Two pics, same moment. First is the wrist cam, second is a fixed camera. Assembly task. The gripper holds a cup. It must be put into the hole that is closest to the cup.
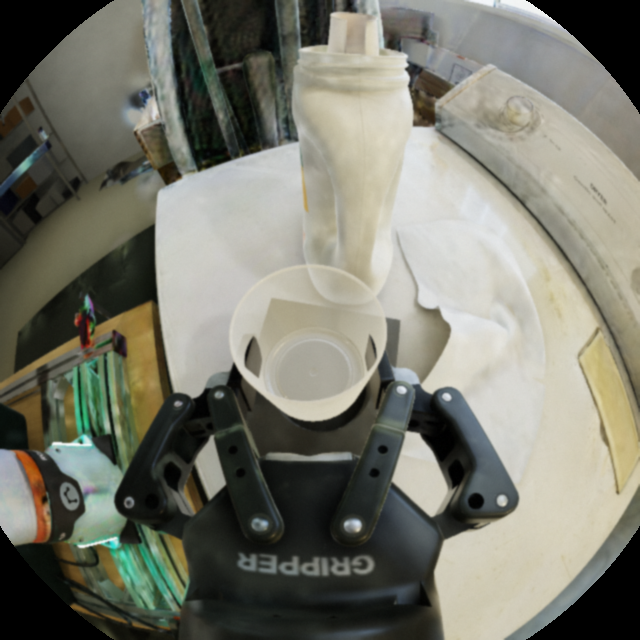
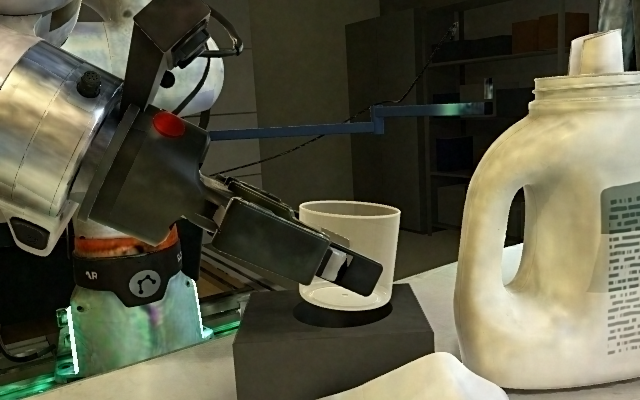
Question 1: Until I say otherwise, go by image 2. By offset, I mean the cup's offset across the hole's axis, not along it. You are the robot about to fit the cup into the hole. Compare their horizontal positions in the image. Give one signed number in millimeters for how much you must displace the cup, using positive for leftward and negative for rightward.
+2.0 mm
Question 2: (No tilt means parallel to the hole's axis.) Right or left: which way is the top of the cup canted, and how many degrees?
Right, 6 degrees
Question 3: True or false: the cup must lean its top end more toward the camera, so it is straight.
True
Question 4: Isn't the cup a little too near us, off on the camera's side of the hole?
No
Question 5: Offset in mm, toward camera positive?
-4.8 mm
